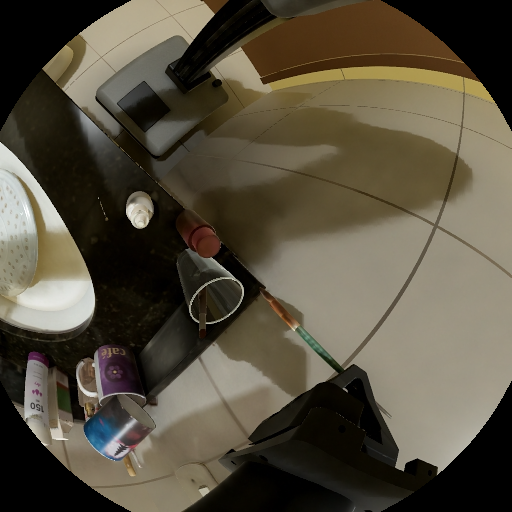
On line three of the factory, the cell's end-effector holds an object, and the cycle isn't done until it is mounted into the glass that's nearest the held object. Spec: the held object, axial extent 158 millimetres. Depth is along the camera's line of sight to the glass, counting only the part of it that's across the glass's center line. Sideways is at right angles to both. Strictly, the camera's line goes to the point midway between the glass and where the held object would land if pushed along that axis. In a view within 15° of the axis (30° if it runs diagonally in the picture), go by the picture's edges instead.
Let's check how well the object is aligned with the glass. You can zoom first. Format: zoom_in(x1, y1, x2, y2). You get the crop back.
zoom_in(140, 140, 340, 340)
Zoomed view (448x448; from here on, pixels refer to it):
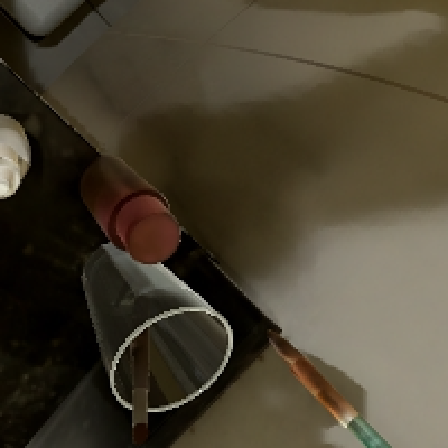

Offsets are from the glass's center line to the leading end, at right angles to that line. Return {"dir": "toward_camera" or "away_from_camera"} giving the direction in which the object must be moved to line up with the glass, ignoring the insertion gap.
{"dir": "away_from_camera"}

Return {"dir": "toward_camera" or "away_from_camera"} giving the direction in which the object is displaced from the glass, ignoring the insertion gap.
{"dir": "toward_camera"}

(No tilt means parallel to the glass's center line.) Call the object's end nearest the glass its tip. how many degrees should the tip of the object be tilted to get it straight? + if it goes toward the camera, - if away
-5.6°

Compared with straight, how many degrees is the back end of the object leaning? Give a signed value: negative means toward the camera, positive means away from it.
+5.6°

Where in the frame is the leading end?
[268, 331]

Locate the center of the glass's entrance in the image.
[174, 364]

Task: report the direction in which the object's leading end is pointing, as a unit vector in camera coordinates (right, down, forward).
[-0.58, -0.53, 0.62]

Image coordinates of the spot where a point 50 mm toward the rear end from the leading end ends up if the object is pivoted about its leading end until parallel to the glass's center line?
[351, 413]

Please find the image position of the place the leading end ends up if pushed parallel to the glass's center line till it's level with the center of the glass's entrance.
[222, 284]
